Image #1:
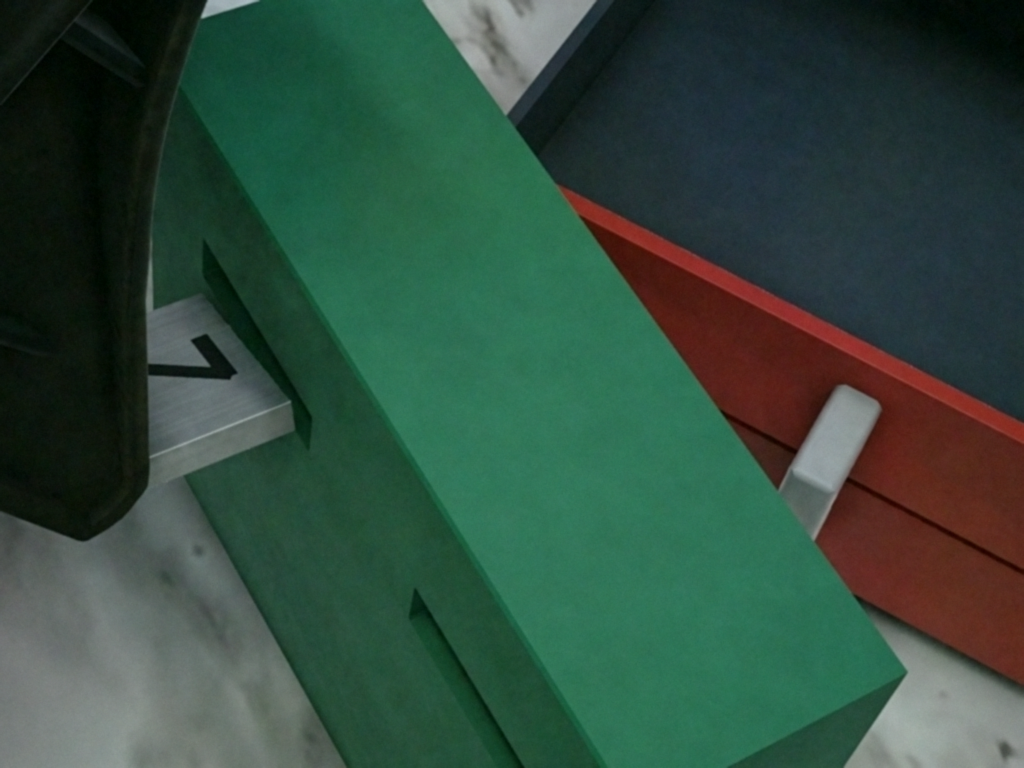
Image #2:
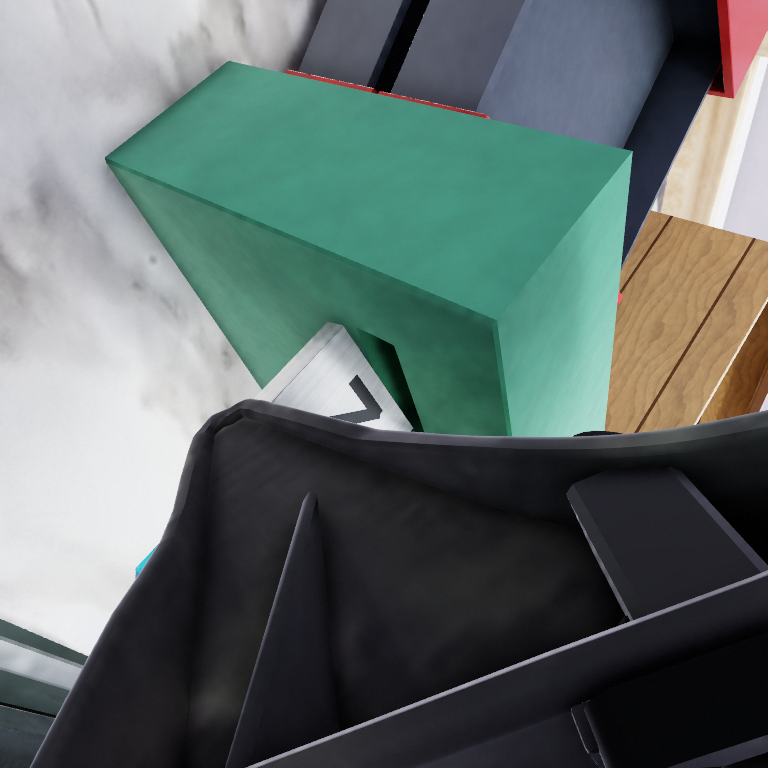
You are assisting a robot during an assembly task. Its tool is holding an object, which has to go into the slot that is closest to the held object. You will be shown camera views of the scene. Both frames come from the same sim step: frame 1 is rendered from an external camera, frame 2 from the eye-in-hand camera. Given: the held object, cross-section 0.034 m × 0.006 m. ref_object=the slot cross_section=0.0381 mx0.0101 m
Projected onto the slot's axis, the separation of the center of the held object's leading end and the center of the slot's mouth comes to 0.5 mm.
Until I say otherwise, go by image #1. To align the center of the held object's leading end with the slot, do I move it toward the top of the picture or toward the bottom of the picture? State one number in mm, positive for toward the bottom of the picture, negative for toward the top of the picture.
-1.9
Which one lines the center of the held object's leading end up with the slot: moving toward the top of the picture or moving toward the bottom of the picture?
Up
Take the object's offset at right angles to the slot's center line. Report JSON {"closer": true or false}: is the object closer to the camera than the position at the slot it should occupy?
{"closer": false}
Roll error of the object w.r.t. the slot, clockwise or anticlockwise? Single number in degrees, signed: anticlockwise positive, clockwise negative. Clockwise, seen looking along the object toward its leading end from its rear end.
19
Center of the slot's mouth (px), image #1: [255, 343]
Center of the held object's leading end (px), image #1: [247, 359]
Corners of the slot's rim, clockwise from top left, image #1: [202, 236], [312, 417], [309, 453], [202, 274]
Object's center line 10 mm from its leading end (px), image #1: [190, 381]
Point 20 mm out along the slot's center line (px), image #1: [137, 388]
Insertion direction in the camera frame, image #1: [0.85, -0.35, 0.38]
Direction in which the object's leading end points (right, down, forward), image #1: [0.86, -0.35, 0.37]
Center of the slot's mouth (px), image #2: [394, 389]
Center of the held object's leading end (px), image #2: [373, 377]
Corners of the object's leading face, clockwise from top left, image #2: [327, 321], [343, 324], [414, 428], [398, 422]
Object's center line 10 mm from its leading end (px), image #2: [345, 409]
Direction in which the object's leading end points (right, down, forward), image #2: [0.62, -0.71, 0.34]
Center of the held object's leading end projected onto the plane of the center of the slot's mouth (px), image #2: [374, 375]
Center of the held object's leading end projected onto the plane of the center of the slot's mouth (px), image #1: [250, 357]
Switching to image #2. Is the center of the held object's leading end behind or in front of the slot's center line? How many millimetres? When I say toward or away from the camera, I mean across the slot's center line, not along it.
2.0 mm behind
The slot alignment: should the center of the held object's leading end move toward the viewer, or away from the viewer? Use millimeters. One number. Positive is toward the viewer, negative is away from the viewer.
2.0
